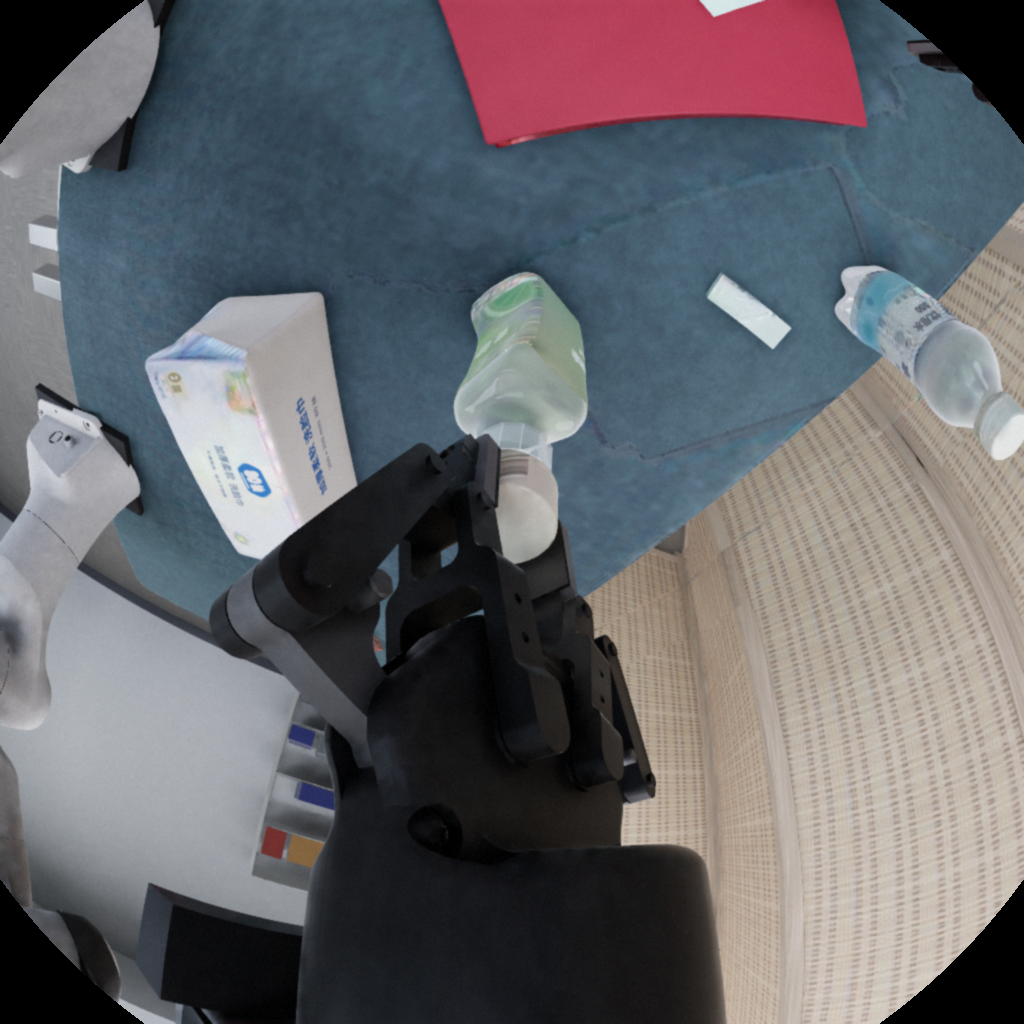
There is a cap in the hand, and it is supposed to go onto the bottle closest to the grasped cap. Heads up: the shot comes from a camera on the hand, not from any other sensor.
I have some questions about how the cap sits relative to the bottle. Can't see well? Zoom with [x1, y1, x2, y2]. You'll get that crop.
[450, 420, 600, 570]
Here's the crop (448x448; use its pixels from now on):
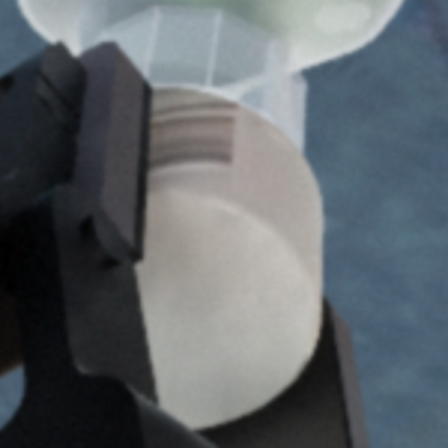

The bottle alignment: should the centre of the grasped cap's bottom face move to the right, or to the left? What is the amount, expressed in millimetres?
Right, 0.1 mm

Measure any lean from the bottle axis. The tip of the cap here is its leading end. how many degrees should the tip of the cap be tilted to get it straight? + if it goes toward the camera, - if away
+9°

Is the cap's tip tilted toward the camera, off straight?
No.

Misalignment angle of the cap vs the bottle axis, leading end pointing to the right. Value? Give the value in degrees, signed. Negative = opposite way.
-1

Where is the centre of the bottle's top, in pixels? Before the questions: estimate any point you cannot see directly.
(177, 179)

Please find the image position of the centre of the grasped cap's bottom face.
(170, 218)

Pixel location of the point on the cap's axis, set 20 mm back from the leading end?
(156, 321)

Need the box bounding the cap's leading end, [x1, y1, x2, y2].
[19, 87, 321, 332]

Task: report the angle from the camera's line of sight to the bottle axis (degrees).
44°

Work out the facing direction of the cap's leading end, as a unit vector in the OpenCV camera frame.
[0.07, -0.62, 0.78]

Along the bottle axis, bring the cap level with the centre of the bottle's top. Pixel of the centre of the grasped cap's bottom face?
(176, 181)

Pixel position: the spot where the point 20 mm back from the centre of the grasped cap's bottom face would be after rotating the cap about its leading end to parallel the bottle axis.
(151, 339)

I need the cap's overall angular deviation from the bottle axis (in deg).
9°

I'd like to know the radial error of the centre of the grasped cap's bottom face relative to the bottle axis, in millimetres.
0.3 mm
